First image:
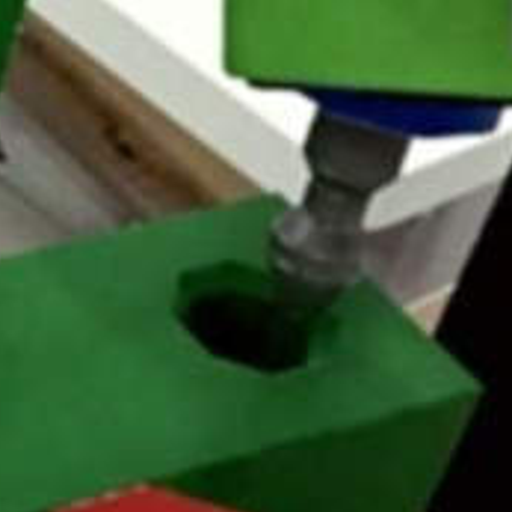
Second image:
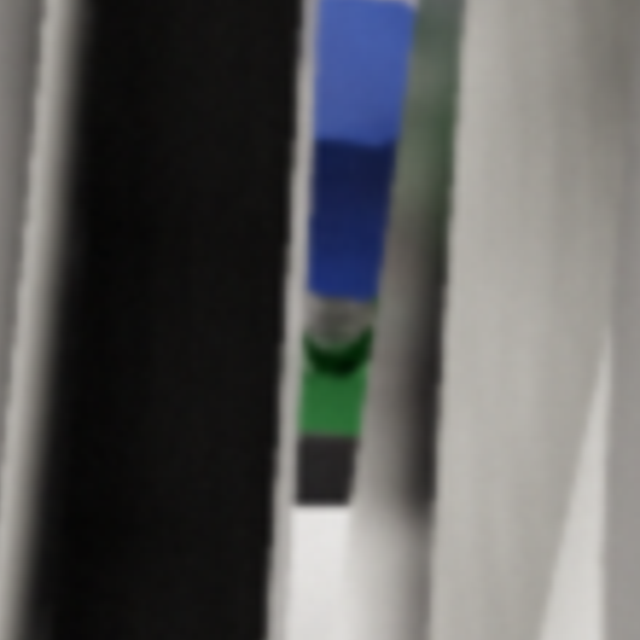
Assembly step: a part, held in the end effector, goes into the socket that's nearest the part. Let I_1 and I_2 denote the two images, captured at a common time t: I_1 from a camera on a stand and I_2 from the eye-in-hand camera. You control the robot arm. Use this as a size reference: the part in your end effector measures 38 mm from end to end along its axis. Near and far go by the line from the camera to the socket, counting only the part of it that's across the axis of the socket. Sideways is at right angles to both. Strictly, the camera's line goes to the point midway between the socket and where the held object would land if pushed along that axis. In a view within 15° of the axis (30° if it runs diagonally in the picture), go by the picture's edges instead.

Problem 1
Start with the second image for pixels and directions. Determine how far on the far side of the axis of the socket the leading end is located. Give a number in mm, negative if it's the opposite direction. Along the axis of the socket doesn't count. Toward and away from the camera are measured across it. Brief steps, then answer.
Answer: The second image: leading end at [332, 336], socket at [333, 323]
The first image: leading end at [296, 308], socket at [255, 316]
Let g be the gap along the axis, d the offset away from the second image's camera, and s the offset to the right in the second image
s ≈ -0.4 mm
In the second image it looks -1.1 mm out along the axis: 0.46 g + 0.89 d = -1.1
In the first image it looks 1.6 mm out along the axis: 0.81 g + 0.13 d + 0.57 s = 1.6
Solving: g = 2.7 mm, d = -2.6 mm
Answer: -2.6

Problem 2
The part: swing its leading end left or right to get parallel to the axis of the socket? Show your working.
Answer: Leading end at [332, 336]
30 mm back along its center line: [348, 127]
If it were straight, that would be at [280, 171]
The difference has a component of 78.6 px right
At about 12.29 px/mm, that's 78.6 / 12.29 = 6.4 mm
Its top leans asin(6.4 / 30) = 12° that way, so its leading end points left
Answer: Right

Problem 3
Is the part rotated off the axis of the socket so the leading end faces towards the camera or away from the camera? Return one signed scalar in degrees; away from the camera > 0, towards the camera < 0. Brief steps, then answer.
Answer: Leading end at [332, 336]
30 mm back along its center line: [348, 127]
If it were straight, that would be at [280, 171]
The difference has a component of 26.5 px away from the camera
At about 10.52 px/mm, that's 26.5 / 10.52 = 2.5 mm
Its top leans asin(2.5 / 30) = 5° that way, so its leading end points towards the camera
Answer: -5
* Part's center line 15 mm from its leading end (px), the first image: [366, 117]
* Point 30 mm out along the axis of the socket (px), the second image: [282, 160]
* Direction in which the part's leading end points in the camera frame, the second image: [-0.04, 0.72, 0.70]
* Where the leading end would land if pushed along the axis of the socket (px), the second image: [336, 348]
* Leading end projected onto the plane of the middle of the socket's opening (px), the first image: [284, 336]

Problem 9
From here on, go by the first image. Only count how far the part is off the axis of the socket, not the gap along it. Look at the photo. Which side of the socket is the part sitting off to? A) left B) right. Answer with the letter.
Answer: B

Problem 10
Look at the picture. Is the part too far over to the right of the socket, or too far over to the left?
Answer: right

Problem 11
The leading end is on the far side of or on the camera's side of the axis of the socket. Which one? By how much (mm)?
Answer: Camera's side, 1.0 mm

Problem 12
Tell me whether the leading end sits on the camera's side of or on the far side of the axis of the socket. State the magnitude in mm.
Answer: Camera's side, 1.0 mm
